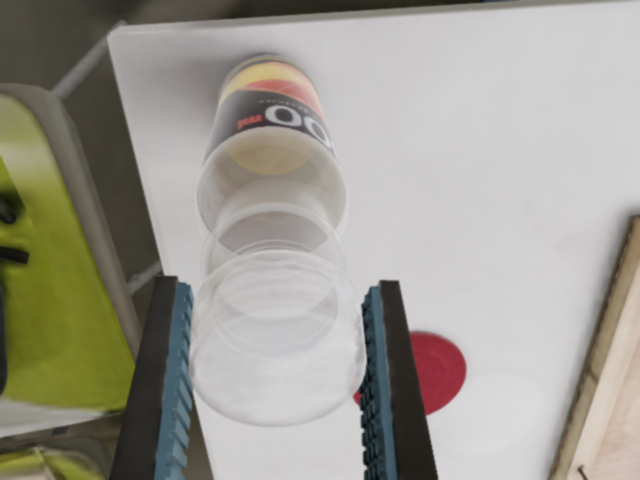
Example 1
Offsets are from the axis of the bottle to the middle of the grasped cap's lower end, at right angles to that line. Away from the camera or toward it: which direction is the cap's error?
Away from the camera.
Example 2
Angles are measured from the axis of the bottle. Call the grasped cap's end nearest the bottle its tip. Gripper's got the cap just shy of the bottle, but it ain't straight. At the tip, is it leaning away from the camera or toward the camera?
Toward
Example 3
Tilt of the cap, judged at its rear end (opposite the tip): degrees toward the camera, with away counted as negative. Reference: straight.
-5°
